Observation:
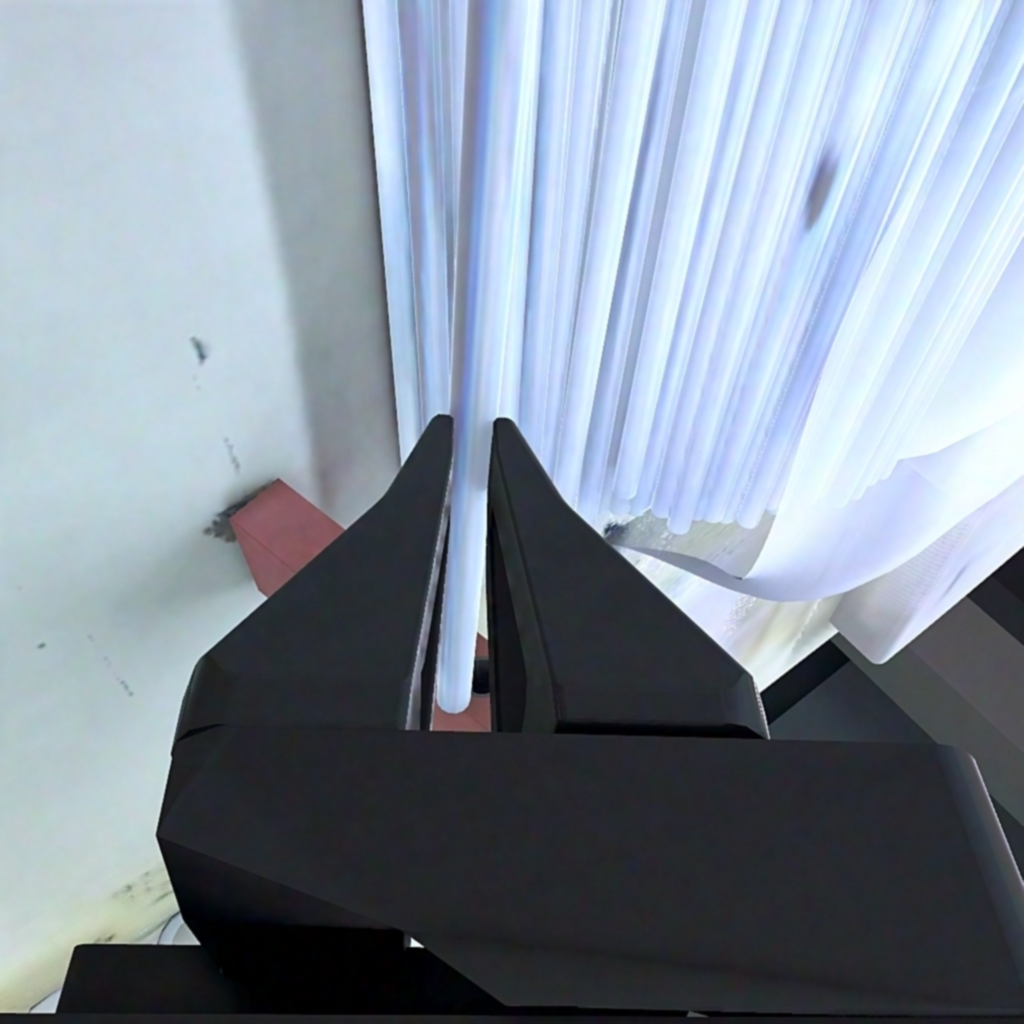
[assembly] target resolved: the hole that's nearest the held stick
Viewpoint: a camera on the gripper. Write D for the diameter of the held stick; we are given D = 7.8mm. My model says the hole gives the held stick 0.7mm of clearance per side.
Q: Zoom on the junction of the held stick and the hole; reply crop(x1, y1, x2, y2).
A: crop(380, 640, 530, 790)
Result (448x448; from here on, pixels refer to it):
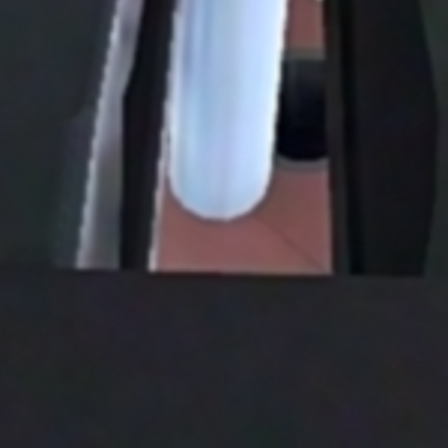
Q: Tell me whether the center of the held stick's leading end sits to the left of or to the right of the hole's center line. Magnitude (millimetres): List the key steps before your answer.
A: Leading end at (218, 176), hole at (305, 109)
Gap along the axis ≈ 3.4 mm
Pushed straight in, it lands at (220, 194)
Its miss has a component of 90.3 px to the left
Scale that way ≈ 12.68 px/mm
Offset = 90.3 / 12.68 = 7.1 mm
Answer: Left, 7.1 mm
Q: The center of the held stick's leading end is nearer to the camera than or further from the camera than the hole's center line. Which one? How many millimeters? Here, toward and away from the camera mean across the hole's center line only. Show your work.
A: Leading end at (218, 176), hole at (305, 109)
Gap along the axis ≈ 3.4 mm
Pushed straight in, it lands at (220, 194)
Its miss has a component of 78.0 px nearer to the camera
Scale that way ≈ 11.75 px/mm
Offset = 78.0 / 11.75 = 6.6 mm
Answer: Nearer, 6.6 mm
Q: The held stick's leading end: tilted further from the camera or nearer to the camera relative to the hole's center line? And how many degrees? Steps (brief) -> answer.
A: If it were straight, the held stick would be seen about 24° from end-on
It's seen about 29° from end-on
Its back end leans 29 - 24 = 5° further from the camera, so its leading end points nearer to the camera
Answer: Nearer, 5°
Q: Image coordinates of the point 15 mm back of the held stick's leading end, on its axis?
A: (226, 76)
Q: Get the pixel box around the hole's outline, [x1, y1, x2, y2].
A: [249, 58, 361, 161]
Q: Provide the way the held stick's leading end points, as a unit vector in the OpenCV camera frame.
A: [-0.08, 0.64, 0.77]
